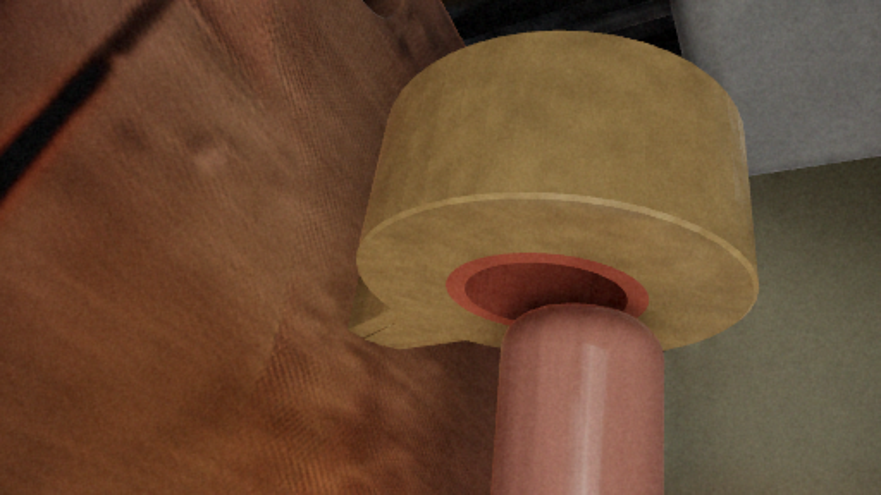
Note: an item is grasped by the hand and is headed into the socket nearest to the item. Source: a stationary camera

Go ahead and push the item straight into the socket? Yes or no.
No. Tilt the item's tail end 13° toward the camera, pivoting on its leading end. Shift the item 7 mm left and 3 mm away from the camera. Then guide it straight in.
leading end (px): (581, 306)
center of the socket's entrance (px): (544, 297)
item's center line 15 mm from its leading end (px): (578, 388)
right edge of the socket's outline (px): (627, 304)
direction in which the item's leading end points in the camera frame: [0.09, -0.97, 0.23]
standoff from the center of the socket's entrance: 2 mm
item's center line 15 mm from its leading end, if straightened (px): (578, 385)
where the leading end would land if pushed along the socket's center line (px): (582, 295)
